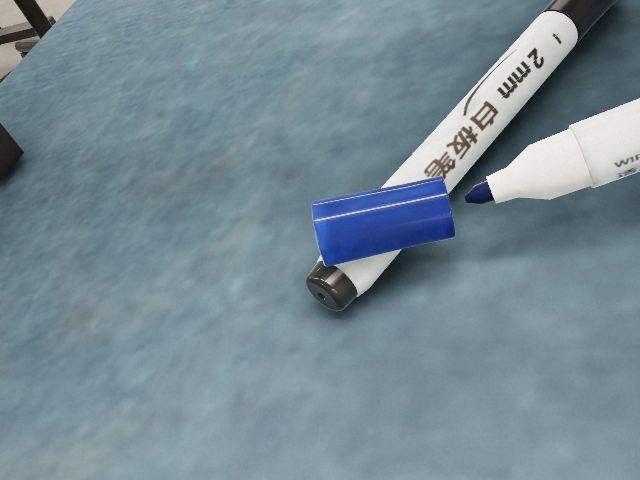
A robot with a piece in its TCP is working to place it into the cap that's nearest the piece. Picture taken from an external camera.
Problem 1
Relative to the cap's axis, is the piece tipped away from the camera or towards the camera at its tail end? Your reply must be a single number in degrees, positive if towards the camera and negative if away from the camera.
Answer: +9
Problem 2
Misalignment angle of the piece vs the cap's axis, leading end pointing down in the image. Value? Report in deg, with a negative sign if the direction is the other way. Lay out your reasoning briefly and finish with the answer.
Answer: Leading end at [465, 199]
30 mm back along its center line: [598, 150]
If it were straight, that would be at [600, 170]
The difference has a component of 20.1 px up in the image
At about 4.58 px/mm, that's 20.1 / 4.58 = 4.4 mm
Its tail end leans asin(4.4 / 30) = 8° that way, so its leading end points down in the image
Answer: +8
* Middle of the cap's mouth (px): [448, 206]
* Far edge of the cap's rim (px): [446, 206]
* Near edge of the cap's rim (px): [450, 206]
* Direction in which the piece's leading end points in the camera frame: [-0.90, 0.34, 0.27]
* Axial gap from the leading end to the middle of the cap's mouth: 4.0 mm
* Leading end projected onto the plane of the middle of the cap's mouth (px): [448, 203]
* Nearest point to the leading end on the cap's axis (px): [465, 202]
